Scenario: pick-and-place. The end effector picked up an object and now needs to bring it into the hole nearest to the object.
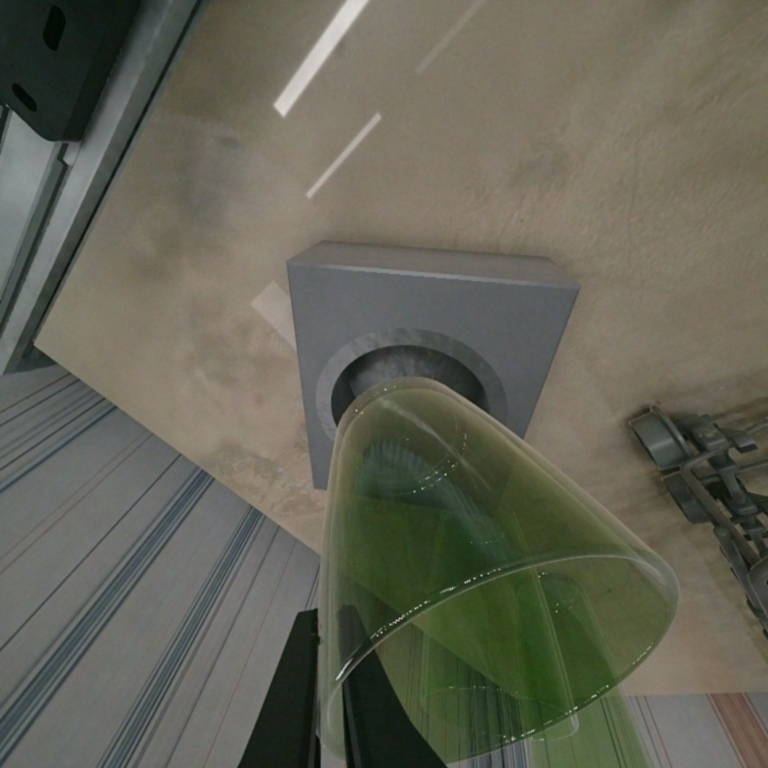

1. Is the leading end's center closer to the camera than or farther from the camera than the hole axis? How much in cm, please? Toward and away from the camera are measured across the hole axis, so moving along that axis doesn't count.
0.2 cm farther
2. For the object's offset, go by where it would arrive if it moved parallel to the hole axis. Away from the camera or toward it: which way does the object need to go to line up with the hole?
toward
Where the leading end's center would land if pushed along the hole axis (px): [404, 419]
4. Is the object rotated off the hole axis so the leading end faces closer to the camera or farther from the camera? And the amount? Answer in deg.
9° farther
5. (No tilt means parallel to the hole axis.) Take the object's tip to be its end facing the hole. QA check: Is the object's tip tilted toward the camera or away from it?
The tip is tilted 9° away from the camera.
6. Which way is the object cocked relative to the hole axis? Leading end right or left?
Left
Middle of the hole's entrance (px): [407, 416]
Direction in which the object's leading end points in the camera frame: [-0.21, -0.43, 0.88]
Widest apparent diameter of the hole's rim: 160 px
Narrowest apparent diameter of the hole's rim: 125 px
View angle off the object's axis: 38°
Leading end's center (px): [402, 436]
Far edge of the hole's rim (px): [398, 469]
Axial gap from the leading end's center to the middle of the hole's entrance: 1.2 cm
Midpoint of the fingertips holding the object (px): [329, 618]
